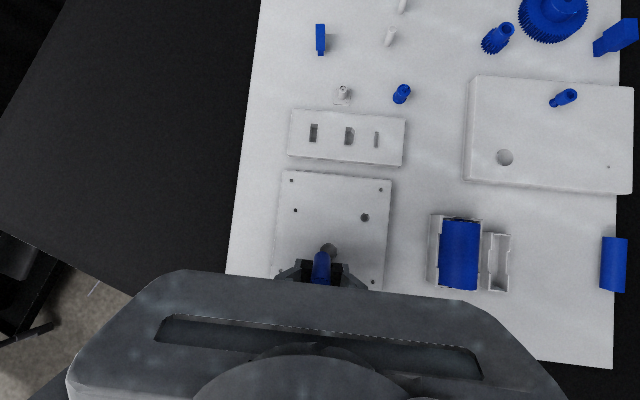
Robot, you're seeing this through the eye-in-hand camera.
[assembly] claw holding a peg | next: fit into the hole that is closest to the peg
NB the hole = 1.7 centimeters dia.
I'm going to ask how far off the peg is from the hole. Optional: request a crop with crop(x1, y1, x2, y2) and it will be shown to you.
crop(260, 210, 360, 310)
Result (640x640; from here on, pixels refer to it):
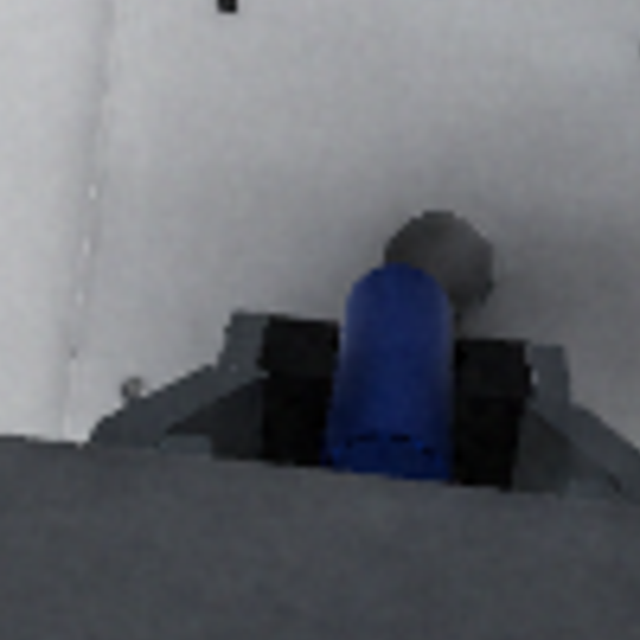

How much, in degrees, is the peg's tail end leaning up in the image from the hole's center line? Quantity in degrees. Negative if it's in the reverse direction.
-14

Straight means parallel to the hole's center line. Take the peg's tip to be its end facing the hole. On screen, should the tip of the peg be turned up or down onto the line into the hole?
down

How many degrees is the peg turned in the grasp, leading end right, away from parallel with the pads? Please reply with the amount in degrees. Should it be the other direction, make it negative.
0

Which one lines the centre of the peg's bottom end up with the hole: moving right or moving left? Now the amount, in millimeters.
Right, 6.3 mm

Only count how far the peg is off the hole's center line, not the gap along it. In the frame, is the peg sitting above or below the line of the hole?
Below
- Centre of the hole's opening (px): (438, 269)
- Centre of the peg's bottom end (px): (397, 312)
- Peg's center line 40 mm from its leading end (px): (387, 455)
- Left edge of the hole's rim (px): (382, 269)
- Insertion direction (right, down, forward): [0.03, 0.07, 1.00]
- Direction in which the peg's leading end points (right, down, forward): [0.04, -0.18, 0.98]
